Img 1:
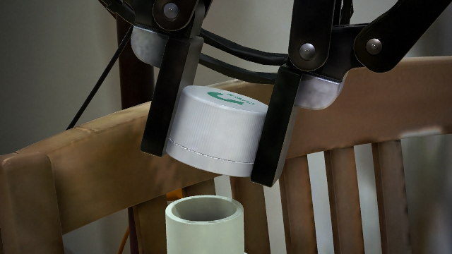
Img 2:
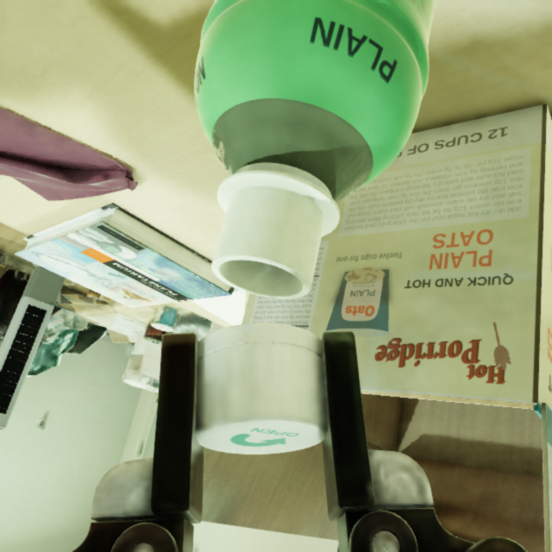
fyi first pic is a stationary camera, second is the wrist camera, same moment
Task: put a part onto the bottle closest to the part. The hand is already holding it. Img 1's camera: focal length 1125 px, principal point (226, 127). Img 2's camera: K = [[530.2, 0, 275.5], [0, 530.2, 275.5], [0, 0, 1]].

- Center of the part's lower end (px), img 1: (212, 161)
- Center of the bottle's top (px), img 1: (204, 208)
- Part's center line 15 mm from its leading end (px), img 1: (223, 115)
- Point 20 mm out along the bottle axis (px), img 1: (202, 149)
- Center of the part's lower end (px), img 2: (259, 351)
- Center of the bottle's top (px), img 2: (260, 279)
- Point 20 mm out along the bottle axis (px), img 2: (241, 357)
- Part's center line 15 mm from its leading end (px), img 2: (261, 413)
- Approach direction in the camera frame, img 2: [0.21, -0.90, 0.37]
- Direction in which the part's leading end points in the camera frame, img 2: [-0.03, -0.85, 0.52]
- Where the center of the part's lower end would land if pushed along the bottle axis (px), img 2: (274, 285)
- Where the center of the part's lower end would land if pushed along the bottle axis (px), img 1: (213, 211)

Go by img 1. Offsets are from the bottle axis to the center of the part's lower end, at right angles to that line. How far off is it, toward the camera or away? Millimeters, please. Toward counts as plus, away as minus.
+3.0 mm

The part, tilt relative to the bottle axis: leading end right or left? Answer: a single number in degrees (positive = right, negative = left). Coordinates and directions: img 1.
-16

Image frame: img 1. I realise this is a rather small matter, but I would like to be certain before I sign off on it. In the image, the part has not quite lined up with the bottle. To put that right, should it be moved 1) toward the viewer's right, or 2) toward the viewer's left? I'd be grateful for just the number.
2

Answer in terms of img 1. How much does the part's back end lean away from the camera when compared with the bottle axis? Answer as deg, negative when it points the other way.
+6

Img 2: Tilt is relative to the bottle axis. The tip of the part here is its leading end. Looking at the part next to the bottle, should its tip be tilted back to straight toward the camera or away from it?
Its tip should be tilted back toward the camera.

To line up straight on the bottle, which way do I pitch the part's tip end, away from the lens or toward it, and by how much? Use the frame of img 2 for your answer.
Toward the lens, 11°
